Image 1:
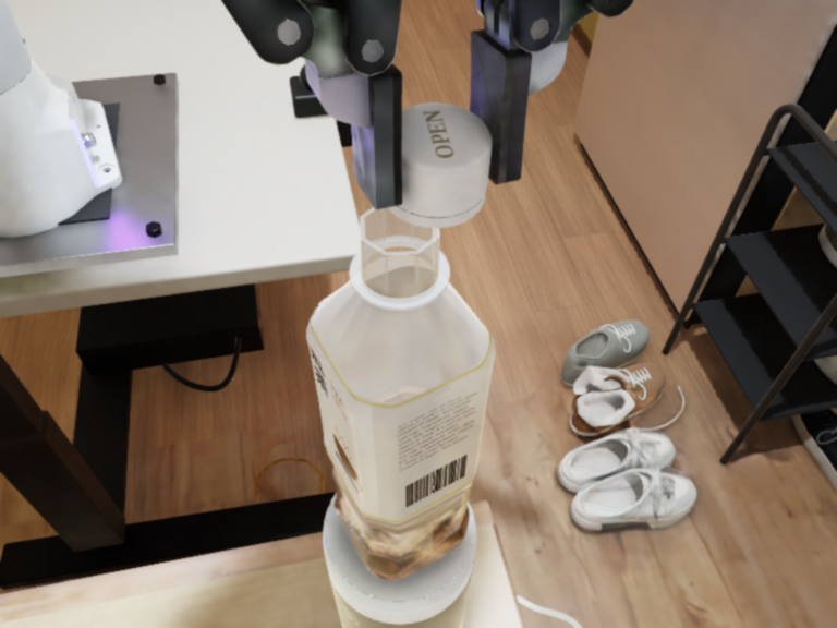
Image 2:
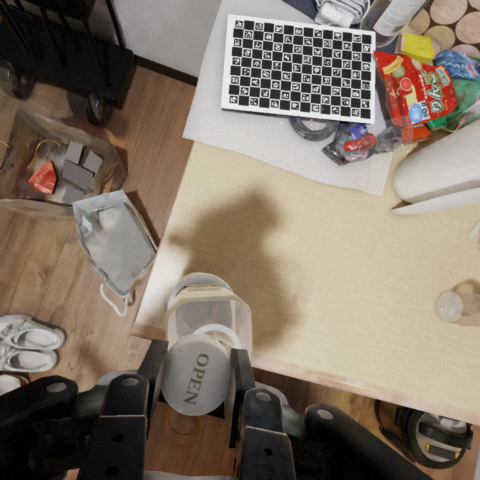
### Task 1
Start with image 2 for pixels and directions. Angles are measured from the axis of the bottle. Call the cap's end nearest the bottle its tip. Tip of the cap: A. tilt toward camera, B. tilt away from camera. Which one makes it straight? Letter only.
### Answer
A

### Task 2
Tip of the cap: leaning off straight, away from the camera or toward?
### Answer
Away

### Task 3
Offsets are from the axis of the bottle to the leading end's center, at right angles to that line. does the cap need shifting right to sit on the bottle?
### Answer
yes

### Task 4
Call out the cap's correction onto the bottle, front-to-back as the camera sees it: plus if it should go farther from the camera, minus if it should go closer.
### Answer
+3.4 mm

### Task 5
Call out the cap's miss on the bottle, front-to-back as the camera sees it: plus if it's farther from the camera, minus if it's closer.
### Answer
-3.4 mm
